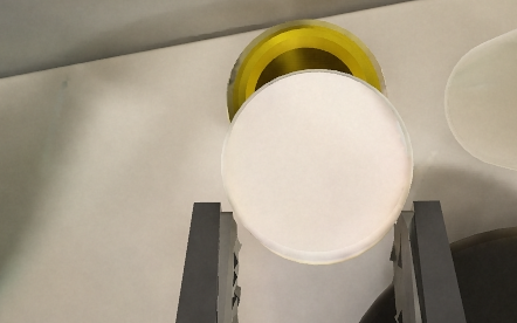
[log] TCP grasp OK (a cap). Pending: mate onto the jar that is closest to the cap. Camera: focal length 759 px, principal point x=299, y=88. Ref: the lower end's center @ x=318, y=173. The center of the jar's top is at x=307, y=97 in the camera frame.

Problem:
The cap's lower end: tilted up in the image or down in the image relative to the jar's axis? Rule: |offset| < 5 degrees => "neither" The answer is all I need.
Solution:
Down
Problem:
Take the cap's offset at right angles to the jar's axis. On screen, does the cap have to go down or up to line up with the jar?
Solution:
Up
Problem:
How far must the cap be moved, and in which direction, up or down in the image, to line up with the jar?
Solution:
14 mm up
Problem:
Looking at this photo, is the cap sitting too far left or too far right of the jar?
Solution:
It's sitting too far right.
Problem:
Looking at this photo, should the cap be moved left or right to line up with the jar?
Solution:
It should be moved left.
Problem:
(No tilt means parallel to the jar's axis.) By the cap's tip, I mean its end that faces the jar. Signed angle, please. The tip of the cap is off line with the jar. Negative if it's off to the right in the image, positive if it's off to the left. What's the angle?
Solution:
-3°
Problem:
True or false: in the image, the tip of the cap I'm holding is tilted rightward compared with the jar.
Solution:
True
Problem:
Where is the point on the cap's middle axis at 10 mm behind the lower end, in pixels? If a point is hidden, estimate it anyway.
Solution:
x=317, y=163
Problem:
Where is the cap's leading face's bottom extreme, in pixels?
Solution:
x=318, y=265
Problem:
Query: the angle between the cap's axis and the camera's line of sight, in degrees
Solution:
10 degrees
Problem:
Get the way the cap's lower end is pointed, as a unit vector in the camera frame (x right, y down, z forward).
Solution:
[0.05, 0.27, 0.96]
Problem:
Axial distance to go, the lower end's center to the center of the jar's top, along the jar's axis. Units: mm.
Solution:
Can't tell exactly when looking along the axis: roughly 2 to 17 mm. A look from the side would help.
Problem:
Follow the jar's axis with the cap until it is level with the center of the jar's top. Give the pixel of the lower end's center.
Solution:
x=317, y=170
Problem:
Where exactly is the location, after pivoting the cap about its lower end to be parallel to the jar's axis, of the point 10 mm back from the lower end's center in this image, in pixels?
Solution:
x=320, y=178
